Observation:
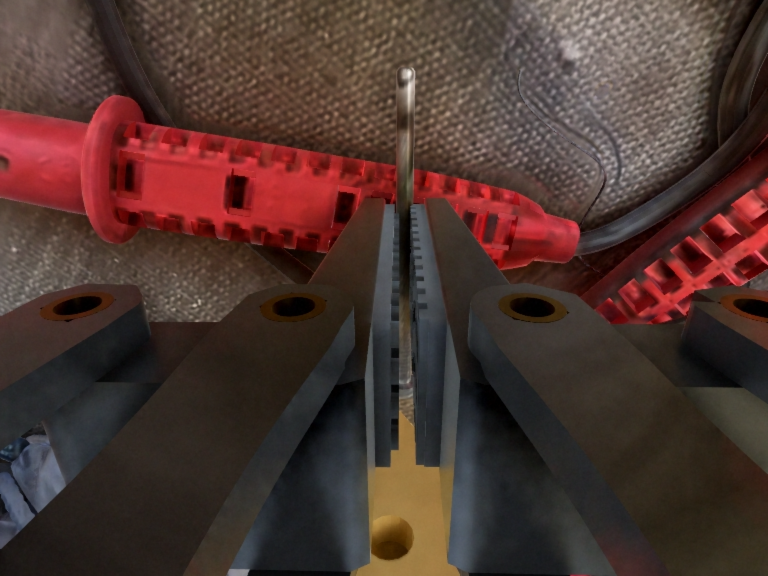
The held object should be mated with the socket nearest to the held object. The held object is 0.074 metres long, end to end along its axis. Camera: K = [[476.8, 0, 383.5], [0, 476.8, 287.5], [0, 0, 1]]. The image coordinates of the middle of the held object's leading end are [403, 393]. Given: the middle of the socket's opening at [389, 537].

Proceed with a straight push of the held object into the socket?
No. Swing the held object's tail end 7° to the near side, pivoting on its leading end. Move the held object 2 mm left and 13 mm to the near side. Then push it straight in.
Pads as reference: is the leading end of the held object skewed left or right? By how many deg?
0°
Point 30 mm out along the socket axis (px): [391, 458]
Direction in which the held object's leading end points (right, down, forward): [0.01, 0.93, 0.38]
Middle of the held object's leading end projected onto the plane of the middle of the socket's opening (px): [399, 494]
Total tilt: 7°
